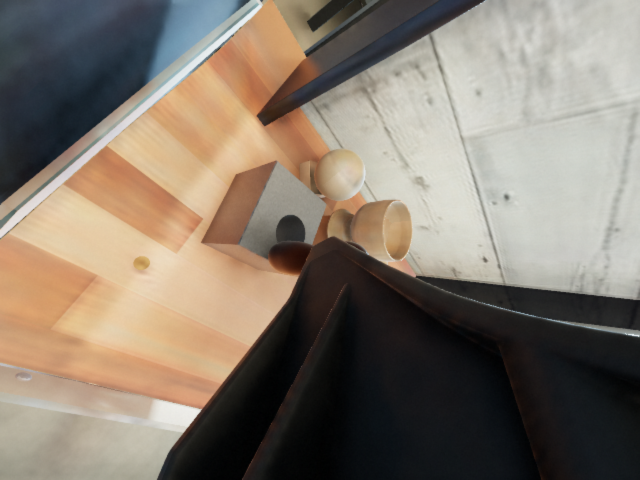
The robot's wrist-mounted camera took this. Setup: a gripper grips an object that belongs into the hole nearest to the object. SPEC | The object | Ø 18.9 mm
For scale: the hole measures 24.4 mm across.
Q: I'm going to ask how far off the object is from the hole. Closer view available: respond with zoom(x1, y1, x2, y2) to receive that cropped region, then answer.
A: zoom(220, 150, 380, 310)
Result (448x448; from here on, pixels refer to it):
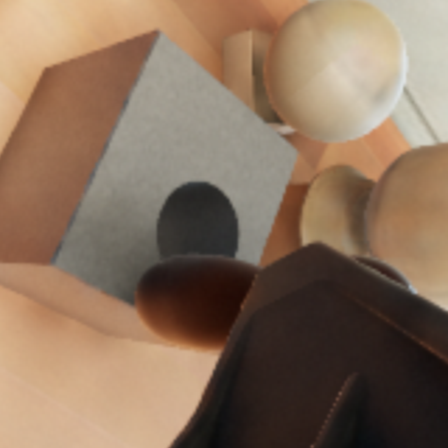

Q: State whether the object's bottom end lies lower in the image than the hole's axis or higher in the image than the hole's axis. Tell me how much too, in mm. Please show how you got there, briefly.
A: Leading end at (171, 298), hole at (200, 233)
Gap along the axis ≈ 4.7 mm
Pushed straight in, it lands at (158, 297)
Its miss has a component of 65.0 px down in the image
Scale that way ≈ 4.44 px/mm
Offset = 65.0 / 4.44 = 14.6 mm
Answer: 14.6 mm lower

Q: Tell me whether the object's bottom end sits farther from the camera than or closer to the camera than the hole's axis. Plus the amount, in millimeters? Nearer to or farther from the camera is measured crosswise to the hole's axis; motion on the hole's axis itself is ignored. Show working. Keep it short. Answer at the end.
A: Leading end at (171, 298), hole at (200, 233)
Gap along the axis ≈ 4.7 mm
Pushed straight in, it lands at (158, 297)
Its miss has a component of 39.0 px closer to the camera
Scale that way ≈ 3.55 px/mm
Offset = 39.0 / 3.55 = 11.0 mm
Answer: 11.0 mm closer

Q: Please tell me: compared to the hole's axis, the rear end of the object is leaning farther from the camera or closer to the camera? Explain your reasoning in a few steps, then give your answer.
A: If it were straight, the object would be seen about 37° from end-on
It's seen about 24° from end-on
Its rear end leans 37 - 24 = 13° closer to the camera, so its leading end points farther from the camera
Answer: Closer

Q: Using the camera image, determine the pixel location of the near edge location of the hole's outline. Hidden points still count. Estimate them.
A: (156, 230)

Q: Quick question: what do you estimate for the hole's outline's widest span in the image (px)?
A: 106

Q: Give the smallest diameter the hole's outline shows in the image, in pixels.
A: 82

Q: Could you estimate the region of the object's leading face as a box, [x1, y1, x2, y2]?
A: [133, 258, 206, 338]

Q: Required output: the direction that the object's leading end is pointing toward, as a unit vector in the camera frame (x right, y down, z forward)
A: [-0.53, 0.01, 0.85]

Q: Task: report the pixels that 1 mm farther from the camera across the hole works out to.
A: 3.4

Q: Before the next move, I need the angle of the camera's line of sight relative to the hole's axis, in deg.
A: 39

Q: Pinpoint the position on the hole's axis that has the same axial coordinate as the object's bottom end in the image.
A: (213, 233)
